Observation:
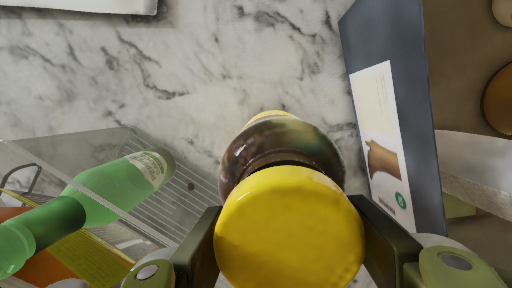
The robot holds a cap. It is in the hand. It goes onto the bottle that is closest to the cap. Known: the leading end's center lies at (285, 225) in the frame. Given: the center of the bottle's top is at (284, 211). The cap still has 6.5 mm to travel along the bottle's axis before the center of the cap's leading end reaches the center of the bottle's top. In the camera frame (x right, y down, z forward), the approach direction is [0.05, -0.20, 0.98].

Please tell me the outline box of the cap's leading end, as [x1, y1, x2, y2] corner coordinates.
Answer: [221, 165, 352, 277]
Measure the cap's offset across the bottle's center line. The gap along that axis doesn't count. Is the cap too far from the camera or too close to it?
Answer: Too far from the camera, by 3.1 mm.
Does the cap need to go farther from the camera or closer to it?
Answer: Closer to the camera, by 3.1 mm.
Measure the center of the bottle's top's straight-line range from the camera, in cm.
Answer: 9.8 cm
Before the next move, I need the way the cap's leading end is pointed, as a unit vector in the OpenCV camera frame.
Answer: [0.05, -0.26, 0.96]
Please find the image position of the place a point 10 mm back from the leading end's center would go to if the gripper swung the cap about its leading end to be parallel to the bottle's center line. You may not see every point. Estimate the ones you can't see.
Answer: (287, 241)
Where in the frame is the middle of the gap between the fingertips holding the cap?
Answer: (284, 216)
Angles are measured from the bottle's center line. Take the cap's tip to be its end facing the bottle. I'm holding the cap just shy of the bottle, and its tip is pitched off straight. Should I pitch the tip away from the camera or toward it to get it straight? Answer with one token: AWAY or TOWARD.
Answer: AWAY
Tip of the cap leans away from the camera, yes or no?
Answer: No
